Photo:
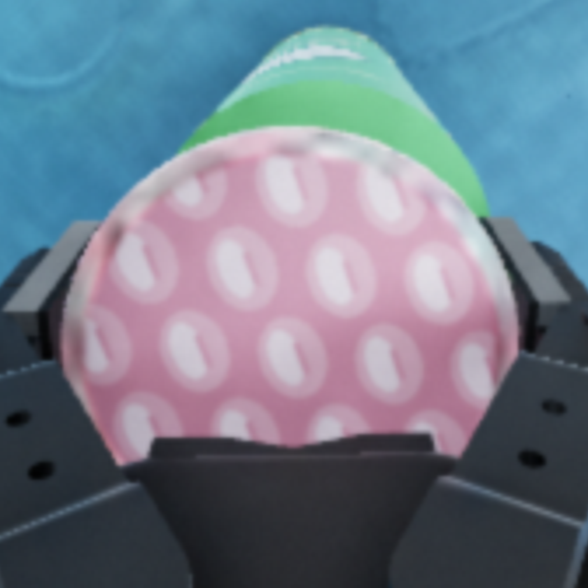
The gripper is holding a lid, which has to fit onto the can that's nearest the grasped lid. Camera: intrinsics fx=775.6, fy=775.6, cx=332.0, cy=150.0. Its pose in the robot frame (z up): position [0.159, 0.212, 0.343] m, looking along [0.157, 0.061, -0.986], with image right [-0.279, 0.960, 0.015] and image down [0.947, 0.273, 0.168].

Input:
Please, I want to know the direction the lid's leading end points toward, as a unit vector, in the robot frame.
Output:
[0.01, -0.03, -1.00]
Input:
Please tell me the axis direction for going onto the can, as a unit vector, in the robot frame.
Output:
[0.00, 0.00, -1.00]
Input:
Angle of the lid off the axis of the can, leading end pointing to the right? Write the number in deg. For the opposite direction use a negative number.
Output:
-2
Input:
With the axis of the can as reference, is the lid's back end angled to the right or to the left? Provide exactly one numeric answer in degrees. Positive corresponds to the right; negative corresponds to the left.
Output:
2
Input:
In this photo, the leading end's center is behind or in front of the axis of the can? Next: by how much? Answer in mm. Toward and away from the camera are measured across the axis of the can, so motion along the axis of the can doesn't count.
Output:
5.3 mm behind
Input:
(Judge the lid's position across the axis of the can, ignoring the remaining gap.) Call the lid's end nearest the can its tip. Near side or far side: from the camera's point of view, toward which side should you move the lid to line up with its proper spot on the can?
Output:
Near side
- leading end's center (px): x=293, y=346
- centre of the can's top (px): x=320, y=253
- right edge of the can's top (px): x=494, y=261
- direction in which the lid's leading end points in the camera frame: [-0.04, -0.16, 0.99]
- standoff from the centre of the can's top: 32.2 mm
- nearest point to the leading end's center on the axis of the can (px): x=320, y=315
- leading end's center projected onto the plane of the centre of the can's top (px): x=299, y=278
